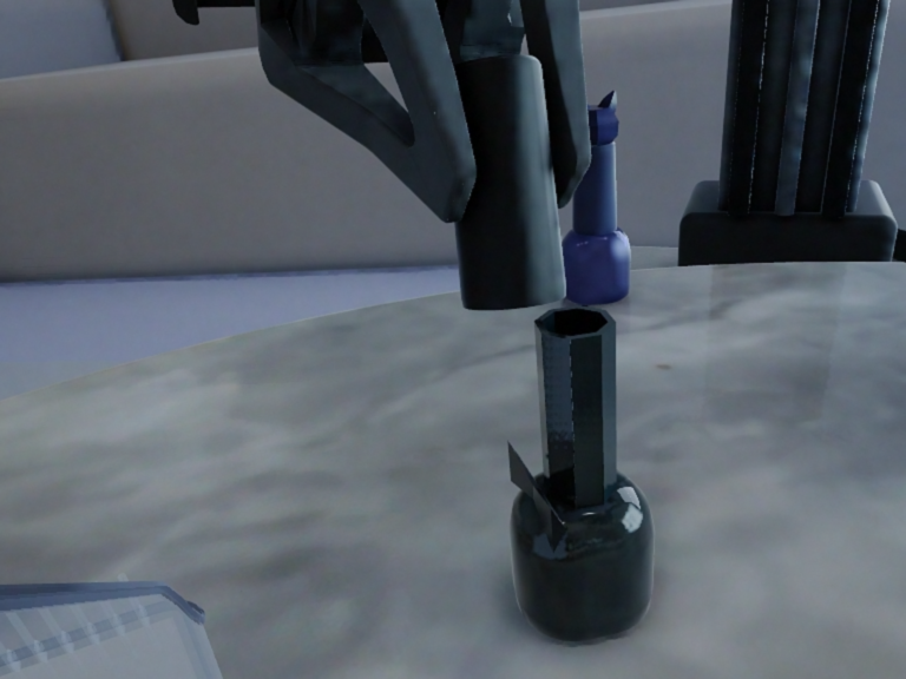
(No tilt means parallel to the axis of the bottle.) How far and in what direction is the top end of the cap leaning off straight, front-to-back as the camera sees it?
14.2° away from the camera

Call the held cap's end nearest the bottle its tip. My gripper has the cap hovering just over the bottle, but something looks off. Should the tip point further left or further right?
Further left.

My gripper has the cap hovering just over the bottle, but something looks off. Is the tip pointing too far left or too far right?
Too far right.

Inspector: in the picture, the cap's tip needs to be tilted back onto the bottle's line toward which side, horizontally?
Left

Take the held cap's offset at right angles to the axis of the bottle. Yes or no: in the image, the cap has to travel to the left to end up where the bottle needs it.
No

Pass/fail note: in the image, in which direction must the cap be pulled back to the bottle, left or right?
Right
